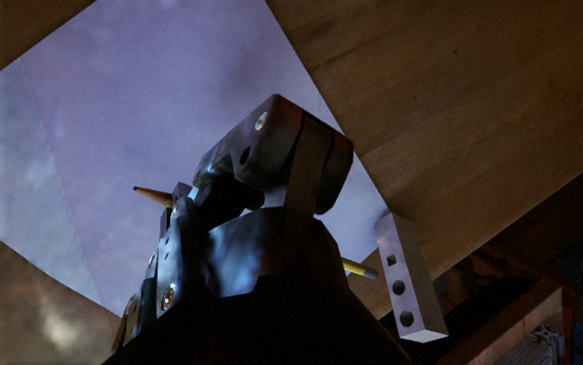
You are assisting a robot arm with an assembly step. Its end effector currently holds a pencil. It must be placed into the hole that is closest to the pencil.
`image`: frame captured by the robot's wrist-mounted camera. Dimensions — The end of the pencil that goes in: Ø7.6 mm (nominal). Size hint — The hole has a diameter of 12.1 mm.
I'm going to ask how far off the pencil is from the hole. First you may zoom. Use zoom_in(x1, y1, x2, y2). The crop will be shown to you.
zoom_in(330, 220, 430, 320)
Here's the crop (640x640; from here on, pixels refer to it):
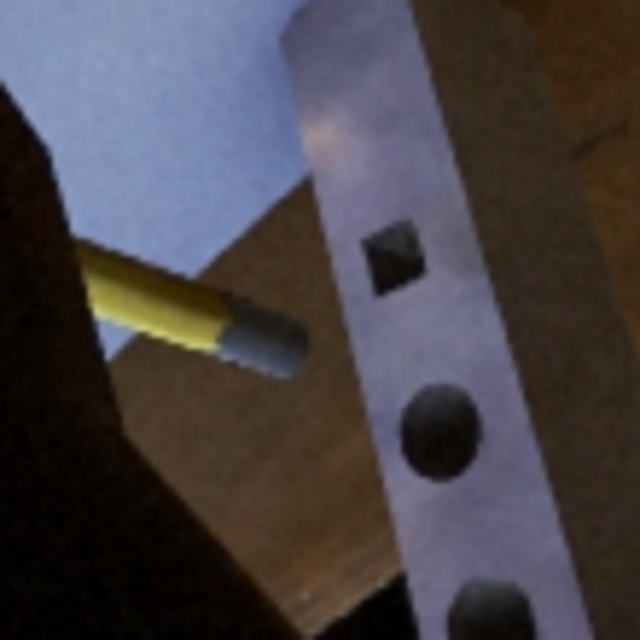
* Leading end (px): x=288, y=348
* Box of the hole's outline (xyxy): [399, 382, 481, 481]
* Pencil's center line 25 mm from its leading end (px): x=142, y=296
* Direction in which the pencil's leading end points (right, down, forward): [0.79, 0.38, 0.49]
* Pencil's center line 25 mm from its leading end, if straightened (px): x=140, y=296
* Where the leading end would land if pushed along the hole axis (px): x=432, y=398
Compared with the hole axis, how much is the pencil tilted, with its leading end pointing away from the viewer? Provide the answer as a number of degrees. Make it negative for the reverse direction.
1
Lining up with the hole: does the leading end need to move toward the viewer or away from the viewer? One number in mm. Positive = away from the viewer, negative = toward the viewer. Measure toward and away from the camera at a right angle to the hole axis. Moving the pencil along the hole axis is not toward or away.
-2
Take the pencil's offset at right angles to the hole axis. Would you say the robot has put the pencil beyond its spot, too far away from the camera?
Yes
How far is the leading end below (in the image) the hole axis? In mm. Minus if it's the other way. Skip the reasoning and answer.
-4
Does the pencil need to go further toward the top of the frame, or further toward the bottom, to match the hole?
Further toward the bottom
